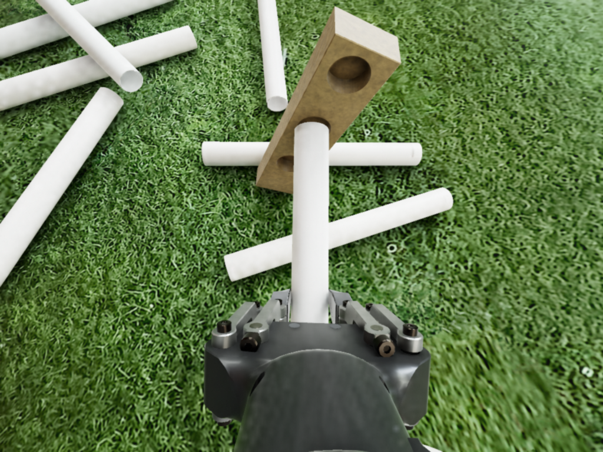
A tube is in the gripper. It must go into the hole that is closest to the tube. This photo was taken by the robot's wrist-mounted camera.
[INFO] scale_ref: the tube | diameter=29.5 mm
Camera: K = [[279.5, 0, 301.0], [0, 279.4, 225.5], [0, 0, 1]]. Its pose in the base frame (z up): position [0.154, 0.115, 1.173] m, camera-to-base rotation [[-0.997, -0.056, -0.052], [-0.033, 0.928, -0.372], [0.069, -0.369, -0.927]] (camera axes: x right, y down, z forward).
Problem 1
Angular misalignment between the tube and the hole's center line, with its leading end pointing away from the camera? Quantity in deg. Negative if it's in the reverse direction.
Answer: -13.5
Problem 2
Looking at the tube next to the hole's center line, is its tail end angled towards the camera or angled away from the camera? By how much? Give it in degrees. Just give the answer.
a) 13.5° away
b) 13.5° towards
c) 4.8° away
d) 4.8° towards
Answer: a
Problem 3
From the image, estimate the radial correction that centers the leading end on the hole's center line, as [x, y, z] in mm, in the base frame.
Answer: [-2.2, 0.0, -3.2]
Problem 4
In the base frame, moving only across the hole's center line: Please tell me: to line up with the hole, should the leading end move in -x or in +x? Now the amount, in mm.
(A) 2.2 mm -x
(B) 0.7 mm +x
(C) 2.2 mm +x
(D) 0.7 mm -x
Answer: A
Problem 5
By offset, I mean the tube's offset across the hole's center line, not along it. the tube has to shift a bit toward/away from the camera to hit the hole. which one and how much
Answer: away, 3.4 mm
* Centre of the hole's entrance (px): [313, 129]
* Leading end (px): [311, 130]
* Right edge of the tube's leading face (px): [328, 130]
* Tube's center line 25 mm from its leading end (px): [311, 158]
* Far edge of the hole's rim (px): [313, 140]
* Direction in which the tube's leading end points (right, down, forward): [0.02, -0.99, 0.14]
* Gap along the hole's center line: 4.3 mm
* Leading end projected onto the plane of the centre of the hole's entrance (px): [311, 126]
